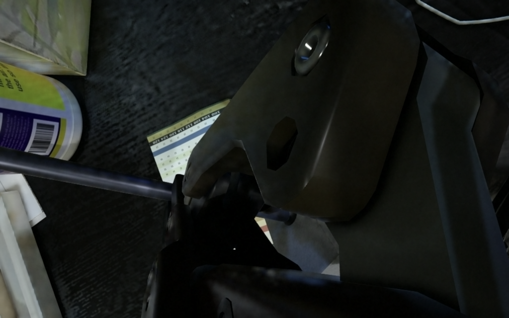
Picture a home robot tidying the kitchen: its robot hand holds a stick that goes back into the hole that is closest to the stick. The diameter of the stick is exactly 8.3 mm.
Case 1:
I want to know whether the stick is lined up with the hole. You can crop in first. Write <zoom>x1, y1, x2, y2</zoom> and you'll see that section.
<zoom>240, 170, 340, 270</zoom>
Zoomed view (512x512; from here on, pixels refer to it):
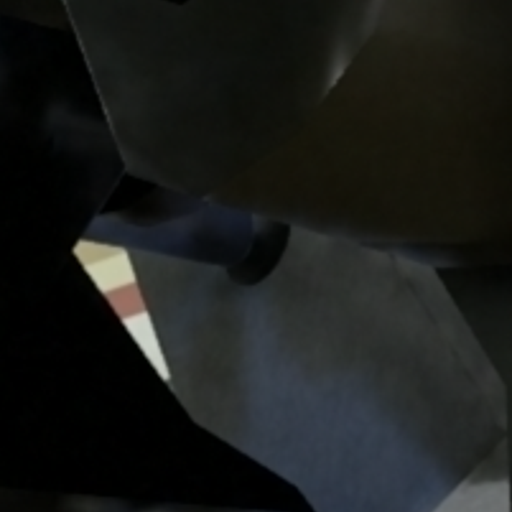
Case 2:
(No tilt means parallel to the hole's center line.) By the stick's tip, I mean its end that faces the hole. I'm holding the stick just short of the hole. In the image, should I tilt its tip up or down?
Down
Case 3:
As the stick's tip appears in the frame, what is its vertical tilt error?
Tip tilted up
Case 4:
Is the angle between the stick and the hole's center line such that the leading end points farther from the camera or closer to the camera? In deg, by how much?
farther, 1°
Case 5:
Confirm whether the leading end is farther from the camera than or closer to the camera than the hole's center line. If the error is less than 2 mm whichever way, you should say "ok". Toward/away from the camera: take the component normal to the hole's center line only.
ok
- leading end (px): [236, 231]
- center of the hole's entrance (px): [257, 240]
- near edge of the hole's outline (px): [283, 253]
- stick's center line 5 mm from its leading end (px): [200, 224]
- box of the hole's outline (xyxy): [225, 195, 290, 286]
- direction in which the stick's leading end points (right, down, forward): [0.87, 0.26, 0.42]
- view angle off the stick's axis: 55°
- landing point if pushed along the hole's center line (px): [257, 241]
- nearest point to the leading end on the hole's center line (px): [236, 229]
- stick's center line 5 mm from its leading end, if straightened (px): [203, 214]
